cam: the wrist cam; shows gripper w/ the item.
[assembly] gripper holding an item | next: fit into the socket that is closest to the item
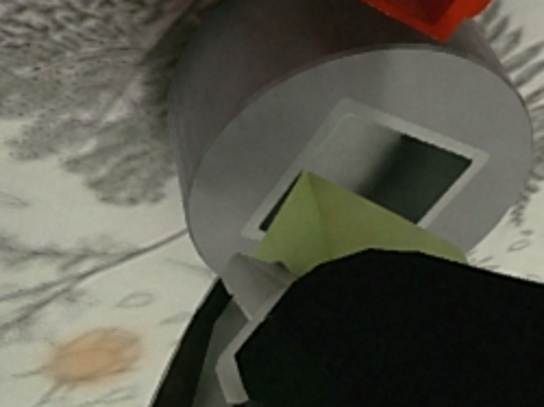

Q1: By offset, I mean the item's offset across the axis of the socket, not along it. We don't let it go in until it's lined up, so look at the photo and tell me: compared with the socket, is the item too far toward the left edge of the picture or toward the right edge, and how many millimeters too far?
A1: Toward the left edge, 8.3 mm
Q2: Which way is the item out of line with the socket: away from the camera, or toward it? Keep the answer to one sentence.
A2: It is out of line toward the camera.
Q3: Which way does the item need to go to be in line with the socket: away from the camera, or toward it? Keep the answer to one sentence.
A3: It needs to go away from the camera.
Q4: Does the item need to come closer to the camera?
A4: No.
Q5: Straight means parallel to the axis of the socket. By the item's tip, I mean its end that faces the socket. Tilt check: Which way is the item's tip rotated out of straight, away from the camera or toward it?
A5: The tip is rotated 23° away from the camera.
